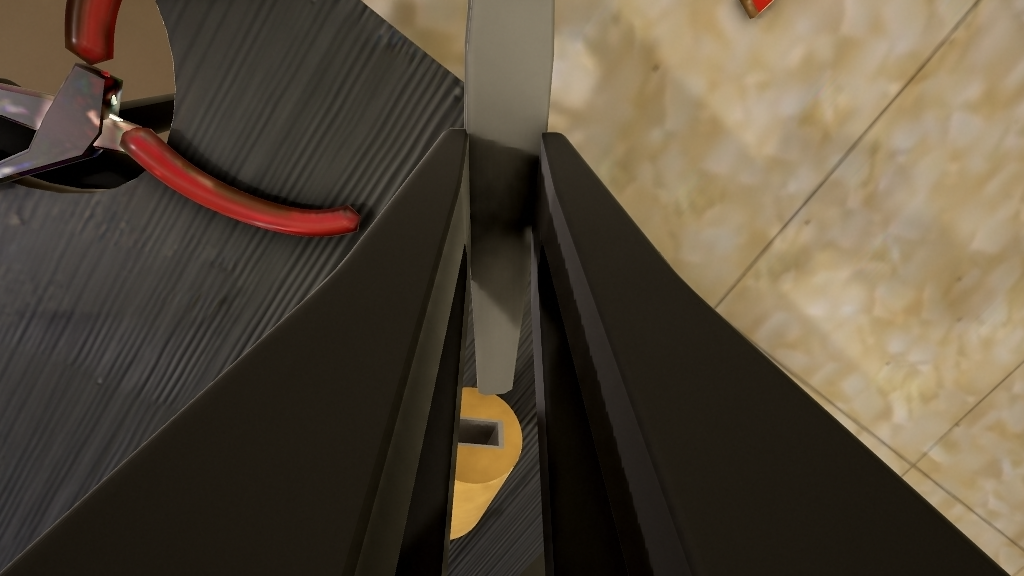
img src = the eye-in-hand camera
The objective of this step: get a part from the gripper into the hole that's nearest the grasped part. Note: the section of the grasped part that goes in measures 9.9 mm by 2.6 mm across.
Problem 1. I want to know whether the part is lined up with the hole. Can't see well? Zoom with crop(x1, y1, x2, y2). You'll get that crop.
crop(400, 260, 630, 490)
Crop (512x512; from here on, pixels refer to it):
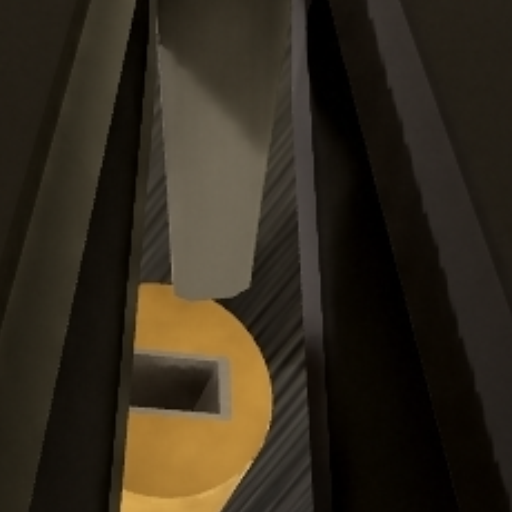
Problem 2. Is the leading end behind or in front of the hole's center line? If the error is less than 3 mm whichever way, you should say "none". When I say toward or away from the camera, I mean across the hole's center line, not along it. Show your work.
Leading end at (210, 291), hole at (162, 382)
Gap along the axis ≈ 23.3 mm
Pushed straight in, it lands at (163, 395)
Its miss has a component of 12.1 px toward the viewer
Scale that way ≈ 7.61 px/mm
Offset = 12.1 / 7.61 = 1.6 mm
Answer: none
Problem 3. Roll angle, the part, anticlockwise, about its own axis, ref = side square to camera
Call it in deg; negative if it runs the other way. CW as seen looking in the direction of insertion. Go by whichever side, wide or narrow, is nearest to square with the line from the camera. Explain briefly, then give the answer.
Across its leading end, its midline runs from (173, 296) to (247, 287)
Square to the camera, that would run from (173, 290) to (247, 292)
So it's rolled about 10° anticlockwise
Answer: 10
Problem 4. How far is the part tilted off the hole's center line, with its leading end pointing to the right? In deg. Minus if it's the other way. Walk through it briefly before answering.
Leading end at (210, 291)
30 mm back along its center line: (218, 91)
If it were straight, that would be at (298, 99)
The difference has a component of 76.4 px to the left
At about 11.97 px/mm, that's 76.4 / 11.97 = 6.4 mm
Its rear end leans asin(6.4 / 30) = 12° that way, so its leading end points to the right
Answer: 12
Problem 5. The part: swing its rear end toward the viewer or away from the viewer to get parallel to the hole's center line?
away
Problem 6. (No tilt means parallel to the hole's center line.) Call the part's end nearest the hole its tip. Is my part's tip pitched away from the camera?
Yes.
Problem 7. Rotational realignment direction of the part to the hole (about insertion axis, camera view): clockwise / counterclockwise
clockwise
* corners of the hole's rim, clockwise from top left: (106, 350), (218, 361), (219, 414), (103, 404)
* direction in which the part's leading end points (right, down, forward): [-0.05, 0.72, 0.69]
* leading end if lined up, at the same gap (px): (210, 277)
